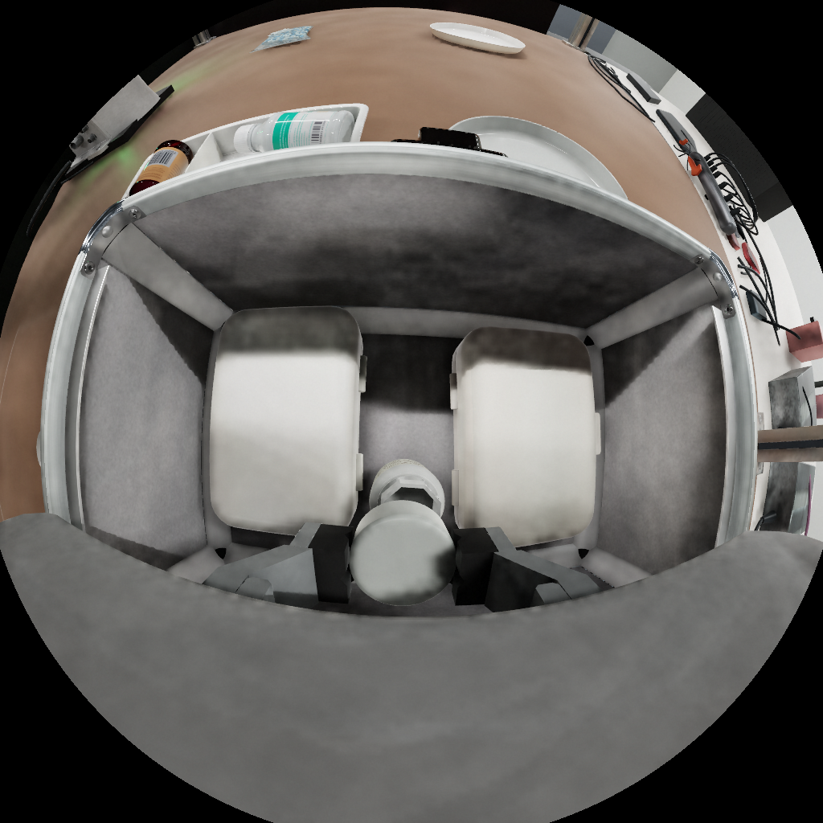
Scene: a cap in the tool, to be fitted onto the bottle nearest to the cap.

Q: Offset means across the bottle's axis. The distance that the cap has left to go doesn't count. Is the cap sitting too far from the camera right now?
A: Yes

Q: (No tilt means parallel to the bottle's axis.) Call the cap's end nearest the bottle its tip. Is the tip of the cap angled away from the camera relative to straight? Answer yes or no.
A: no

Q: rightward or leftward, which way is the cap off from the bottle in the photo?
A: leftward

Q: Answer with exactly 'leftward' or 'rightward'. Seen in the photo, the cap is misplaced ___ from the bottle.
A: leftward

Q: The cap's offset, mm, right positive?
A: -4.9 mm
